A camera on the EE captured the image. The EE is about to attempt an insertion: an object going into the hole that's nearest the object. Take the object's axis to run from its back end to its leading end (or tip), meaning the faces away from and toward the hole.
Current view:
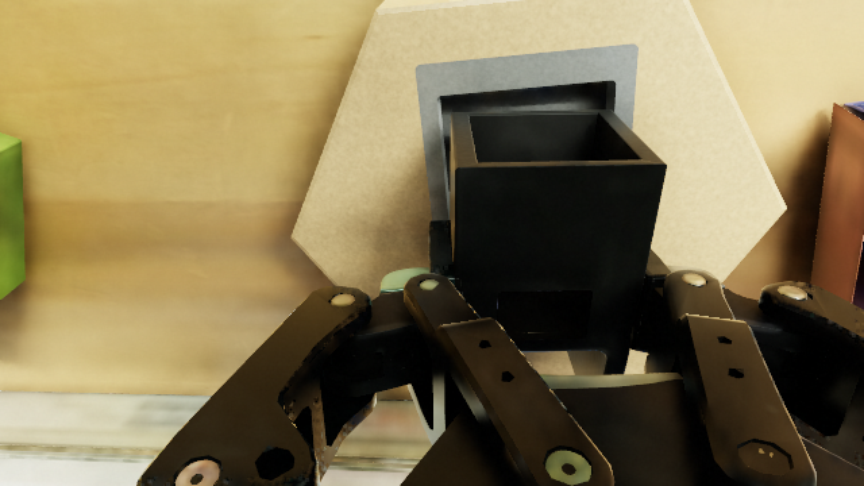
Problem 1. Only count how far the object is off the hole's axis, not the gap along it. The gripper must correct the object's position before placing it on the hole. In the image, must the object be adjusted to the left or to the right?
To the right

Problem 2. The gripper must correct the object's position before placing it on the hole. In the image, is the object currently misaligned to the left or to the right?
To the left

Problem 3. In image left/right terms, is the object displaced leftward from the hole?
Yes

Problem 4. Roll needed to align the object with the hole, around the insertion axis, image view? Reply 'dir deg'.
ccw 5

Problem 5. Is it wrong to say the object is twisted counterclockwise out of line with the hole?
Yes

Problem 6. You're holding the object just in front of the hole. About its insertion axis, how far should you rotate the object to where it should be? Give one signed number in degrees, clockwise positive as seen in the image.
-5°

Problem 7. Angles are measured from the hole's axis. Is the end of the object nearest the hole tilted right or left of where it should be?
left

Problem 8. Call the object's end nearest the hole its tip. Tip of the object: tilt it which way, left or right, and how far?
4° to the right

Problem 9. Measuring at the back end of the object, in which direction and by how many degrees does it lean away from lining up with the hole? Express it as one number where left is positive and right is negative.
-4°

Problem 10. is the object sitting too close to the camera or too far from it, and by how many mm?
too far from the camera, 3.2 mm

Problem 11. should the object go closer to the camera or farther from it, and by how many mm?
closer to the camera, 3.2 mm

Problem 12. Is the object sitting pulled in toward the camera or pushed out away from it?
Pushed out away from the camera, 3.2 mm.
